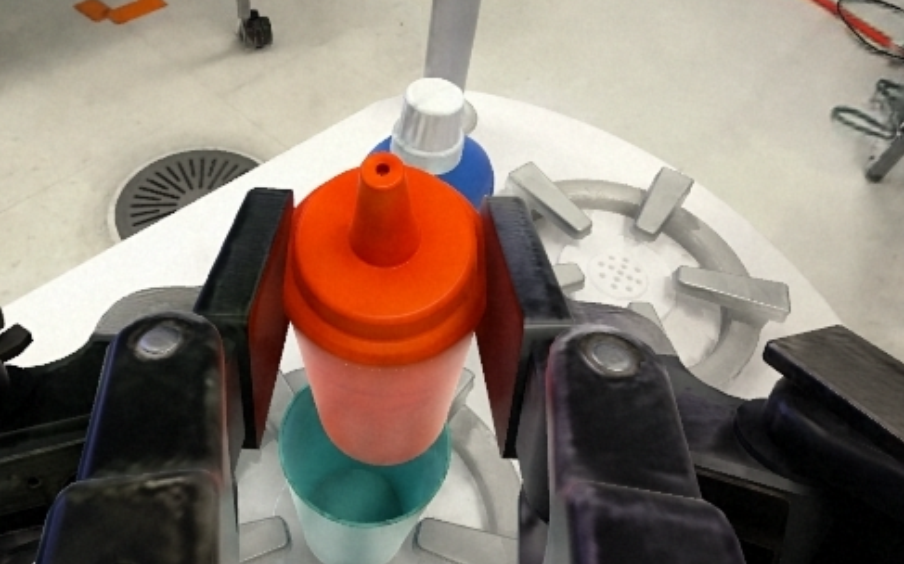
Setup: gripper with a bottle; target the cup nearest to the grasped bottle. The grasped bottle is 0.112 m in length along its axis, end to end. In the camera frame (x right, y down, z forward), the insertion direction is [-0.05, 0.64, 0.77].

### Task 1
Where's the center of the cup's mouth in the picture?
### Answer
[365, 438]

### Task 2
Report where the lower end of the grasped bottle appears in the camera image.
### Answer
[382, 399]

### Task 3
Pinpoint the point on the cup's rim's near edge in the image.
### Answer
[353, 522]

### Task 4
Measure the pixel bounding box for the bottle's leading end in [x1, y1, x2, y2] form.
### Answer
[317, 337, 448, 466]

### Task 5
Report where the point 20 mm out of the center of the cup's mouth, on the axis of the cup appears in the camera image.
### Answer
[369, 405]

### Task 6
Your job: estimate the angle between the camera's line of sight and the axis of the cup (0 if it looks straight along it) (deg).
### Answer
25 degrees

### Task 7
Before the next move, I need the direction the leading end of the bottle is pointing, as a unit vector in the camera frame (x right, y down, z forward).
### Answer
[0.02, 0.46, 0.89]

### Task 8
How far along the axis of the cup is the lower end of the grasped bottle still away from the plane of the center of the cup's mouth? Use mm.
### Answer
15.5 mm

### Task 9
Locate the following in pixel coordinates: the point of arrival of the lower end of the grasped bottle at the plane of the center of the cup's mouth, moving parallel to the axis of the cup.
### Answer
[379, 424]

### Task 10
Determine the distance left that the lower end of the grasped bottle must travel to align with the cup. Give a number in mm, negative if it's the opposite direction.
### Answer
3.3

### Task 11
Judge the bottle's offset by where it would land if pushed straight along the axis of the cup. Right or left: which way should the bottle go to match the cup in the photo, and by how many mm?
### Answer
Left, 3.3 mm

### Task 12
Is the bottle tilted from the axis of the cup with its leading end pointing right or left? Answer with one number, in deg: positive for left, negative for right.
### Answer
-2

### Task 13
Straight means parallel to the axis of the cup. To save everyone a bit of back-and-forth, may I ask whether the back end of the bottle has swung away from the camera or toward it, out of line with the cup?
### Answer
Toward

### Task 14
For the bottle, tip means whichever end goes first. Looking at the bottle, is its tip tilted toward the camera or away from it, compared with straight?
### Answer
away

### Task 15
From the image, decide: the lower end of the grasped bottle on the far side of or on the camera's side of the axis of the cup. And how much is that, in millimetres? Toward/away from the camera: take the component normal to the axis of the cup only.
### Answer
far side, 4.8 mm

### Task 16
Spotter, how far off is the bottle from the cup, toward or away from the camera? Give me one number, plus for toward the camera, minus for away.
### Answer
-4.8 mm
